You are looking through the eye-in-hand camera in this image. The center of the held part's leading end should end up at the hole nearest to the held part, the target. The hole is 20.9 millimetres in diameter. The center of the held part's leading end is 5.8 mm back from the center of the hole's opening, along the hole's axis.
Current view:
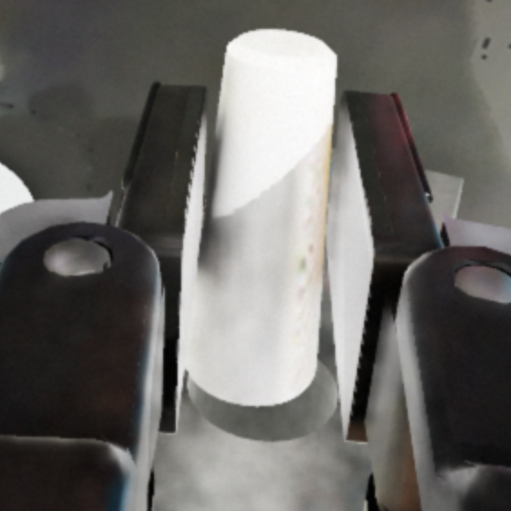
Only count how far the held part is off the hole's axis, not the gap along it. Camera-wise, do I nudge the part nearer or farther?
farther
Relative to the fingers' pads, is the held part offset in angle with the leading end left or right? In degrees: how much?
Left, 1°
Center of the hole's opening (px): (262, 385)
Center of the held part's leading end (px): (249, 361)
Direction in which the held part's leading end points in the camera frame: [-0.07, 0.90, 0.42]
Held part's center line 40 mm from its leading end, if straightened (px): (277, 82)
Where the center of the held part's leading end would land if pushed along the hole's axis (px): (245, 395)
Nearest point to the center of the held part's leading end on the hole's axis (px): (266, 352)
